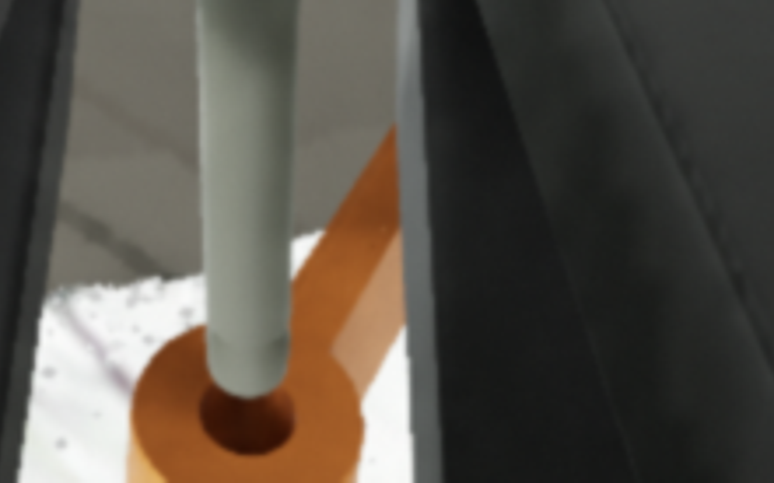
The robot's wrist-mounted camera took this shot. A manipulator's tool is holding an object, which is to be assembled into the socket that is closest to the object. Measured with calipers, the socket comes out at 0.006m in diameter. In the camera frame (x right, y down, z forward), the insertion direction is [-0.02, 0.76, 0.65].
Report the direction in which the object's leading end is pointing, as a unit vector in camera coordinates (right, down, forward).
[0.06, 0.67, 0.74]
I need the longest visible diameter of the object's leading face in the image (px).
82
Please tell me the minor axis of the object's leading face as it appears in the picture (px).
73
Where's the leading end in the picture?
(248, 361)
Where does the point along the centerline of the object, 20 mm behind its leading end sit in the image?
(248, 176)
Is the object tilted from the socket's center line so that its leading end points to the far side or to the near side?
far side
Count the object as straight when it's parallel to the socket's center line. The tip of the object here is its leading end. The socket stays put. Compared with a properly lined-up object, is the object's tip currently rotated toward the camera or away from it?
The tip is rotated 7.4° away from the camera.
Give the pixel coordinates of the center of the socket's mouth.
(247, 413)
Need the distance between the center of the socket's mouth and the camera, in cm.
15.2 cm
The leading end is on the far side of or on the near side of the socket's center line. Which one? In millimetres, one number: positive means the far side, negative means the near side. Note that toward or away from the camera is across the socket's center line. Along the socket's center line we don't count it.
-1
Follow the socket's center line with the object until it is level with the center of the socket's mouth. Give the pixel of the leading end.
(240, 419)
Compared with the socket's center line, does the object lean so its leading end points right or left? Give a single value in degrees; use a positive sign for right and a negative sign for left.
3.4
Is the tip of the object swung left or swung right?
It's swung right.
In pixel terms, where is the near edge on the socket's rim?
(242, 455)
